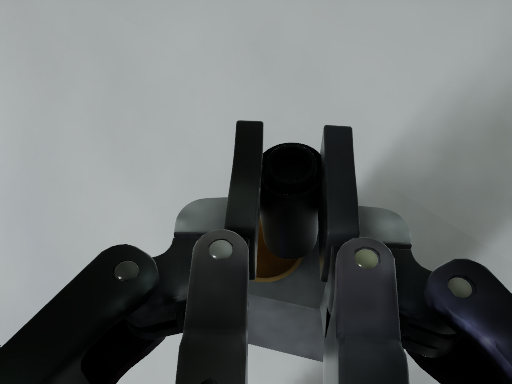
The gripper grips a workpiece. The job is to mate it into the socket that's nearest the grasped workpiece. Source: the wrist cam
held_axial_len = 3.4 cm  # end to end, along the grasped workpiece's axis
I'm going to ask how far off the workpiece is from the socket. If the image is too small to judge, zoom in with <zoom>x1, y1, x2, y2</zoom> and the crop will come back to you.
<zoom>200, 120, 420, 340</zoom>
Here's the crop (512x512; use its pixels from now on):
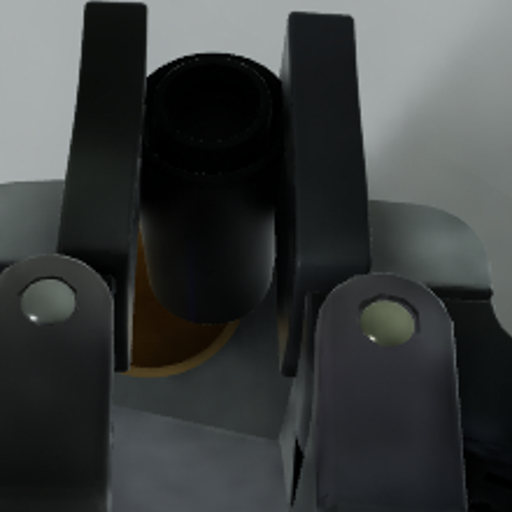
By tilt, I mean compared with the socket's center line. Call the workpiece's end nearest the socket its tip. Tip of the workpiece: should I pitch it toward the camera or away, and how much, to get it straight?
Away, 2°
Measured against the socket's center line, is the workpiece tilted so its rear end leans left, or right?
right
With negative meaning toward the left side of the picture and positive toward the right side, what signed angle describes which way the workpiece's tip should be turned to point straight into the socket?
+7°
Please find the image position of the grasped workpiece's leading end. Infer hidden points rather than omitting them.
x=209, y=272
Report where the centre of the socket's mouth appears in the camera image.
x=156, y=293
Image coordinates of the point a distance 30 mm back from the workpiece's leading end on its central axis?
x=212, y=122
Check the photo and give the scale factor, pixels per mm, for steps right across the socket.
7.4
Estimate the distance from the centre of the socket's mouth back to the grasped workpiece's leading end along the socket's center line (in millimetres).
4 mm
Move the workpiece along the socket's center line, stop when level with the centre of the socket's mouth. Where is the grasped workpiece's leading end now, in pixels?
x=212, y=286
